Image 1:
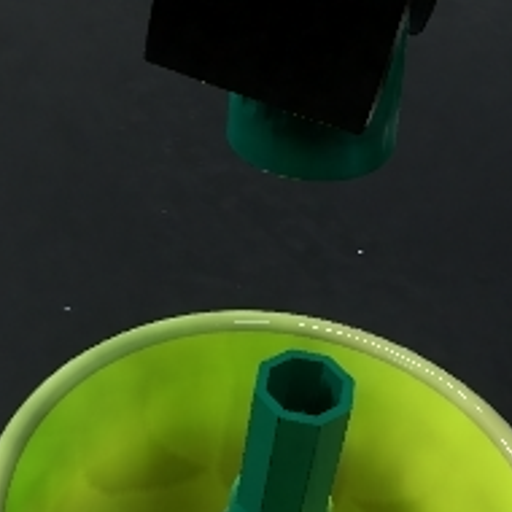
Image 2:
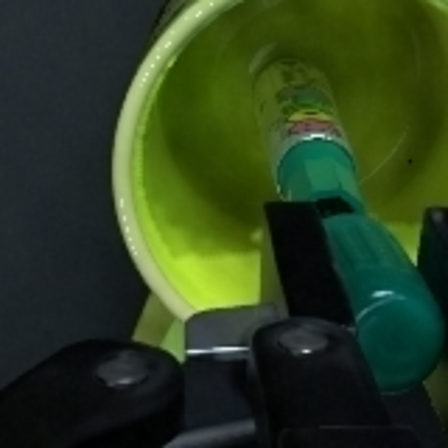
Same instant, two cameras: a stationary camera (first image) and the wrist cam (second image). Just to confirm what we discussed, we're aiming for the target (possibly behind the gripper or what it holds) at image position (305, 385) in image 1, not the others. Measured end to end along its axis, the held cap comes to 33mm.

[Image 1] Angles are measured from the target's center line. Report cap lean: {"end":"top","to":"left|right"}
{"end":"top","to":"left"}
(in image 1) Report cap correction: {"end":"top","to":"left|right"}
{"end":"top","to":"right"}
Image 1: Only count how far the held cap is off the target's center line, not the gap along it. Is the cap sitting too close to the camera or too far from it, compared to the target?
Too close
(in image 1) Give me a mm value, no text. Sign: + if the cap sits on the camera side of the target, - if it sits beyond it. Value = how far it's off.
0.9
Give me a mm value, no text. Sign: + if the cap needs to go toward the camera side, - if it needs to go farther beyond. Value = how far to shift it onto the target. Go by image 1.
-0.9
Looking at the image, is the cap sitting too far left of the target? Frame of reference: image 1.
Yes
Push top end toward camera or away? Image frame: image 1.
toward
